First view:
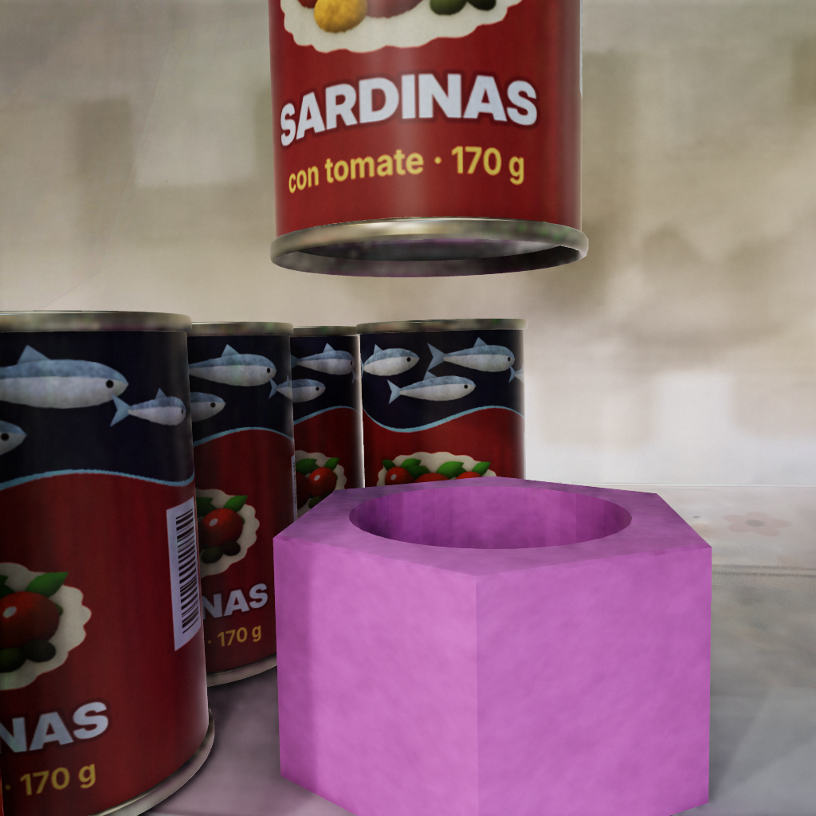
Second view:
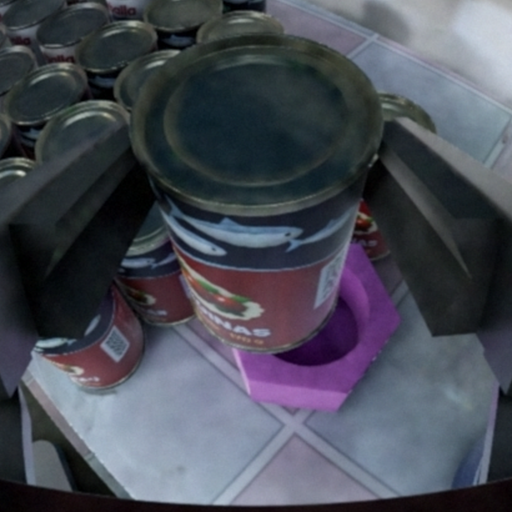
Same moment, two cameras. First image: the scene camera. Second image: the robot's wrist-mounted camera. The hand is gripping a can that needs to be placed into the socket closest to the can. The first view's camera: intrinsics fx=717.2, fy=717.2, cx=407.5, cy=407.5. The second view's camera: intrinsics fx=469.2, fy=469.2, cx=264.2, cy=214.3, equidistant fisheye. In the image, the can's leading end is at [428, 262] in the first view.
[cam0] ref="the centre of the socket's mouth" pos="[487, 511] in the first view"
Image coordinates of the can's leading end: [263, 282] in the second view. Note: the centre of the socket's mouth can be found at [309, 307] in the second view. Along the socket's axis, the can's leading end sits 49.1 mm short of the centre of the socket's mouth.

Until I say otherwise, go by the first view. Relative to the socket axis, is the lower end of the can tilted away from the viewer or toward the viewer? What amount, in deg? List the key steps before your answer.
If it were straight, the can would be seen about 97° from end-on
It's seen about 97° from end-on
Its top leans 97 - 97 = 0°
Answer: 0°

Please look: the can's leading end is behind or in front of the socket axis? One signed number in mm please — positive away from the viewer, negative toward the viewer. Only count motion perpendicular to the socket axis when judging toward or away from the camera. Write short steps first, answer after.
The first view: lower end at [428, 262], socket at [487, 511]
The second view: lower end at [263, 282], socket at [309, 307]
Let g be the gap along the axis, d the offset away from the first view's camera, and s the offset to the right in the first view
s ≈ -10.7 mm
In the first view it looks 43.5 mm out along the axis: 0.98 g + 0.22 d + 0.01 s = 43.5
In the second view it looks 6.2 mm out along the axis: 0.4 g + 0.84 d - 0.36 s = 6.2
Solving: g = 49.1 mm, d = -20.6 mm
Answer: -20.6
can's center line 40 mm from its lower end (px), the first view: [424, 26]
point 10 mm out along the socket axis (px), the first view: [486, 464]
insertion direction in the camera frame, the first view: [0.02, 1.00, 0.07]
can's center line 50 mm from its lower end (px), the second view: [260, 204]
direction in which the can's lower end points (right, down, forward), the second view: [0.02, 0.56, 0.83]
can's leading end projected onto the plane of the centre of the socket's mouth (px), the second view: [265, 329]
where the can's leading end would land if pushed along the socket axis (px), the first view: [432, 536]
